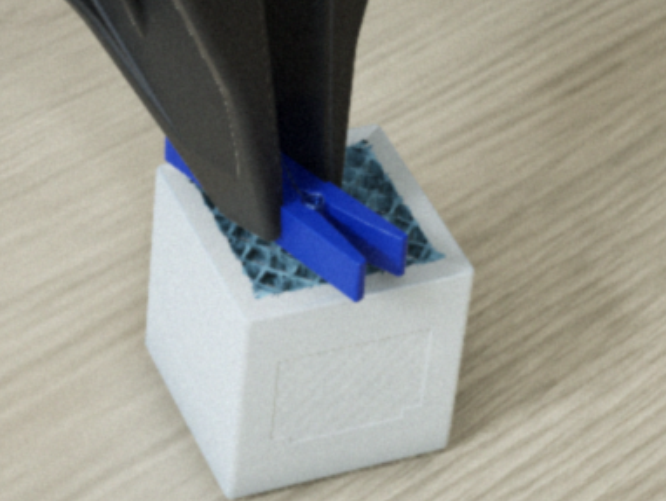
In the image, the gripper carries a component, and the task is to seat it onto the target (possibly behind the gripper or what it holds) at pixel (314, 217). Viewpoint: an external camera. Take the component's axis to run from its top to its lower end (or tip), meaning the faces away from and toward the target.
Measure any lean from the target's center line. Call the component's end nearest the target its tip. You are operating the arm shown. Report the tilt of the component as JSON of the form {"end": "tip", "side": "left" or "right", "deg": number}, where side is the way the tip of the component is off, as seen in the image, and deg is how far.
{"end": "tip", "side": "right", "deg": 2}
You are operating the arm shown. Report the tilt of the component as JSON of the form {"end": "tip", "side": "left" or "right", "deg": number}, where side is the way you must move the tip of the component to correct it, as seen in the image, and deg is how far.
{"end": "tip", "side": "left", "deg": 2}
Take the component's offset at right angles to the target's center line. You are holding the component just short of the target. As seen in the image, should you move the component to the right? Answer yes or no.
Yes
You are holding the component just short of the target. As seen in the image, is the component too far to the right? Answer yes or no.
No
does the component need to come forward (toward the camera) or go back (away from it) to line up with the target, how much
back, 6.3 mm
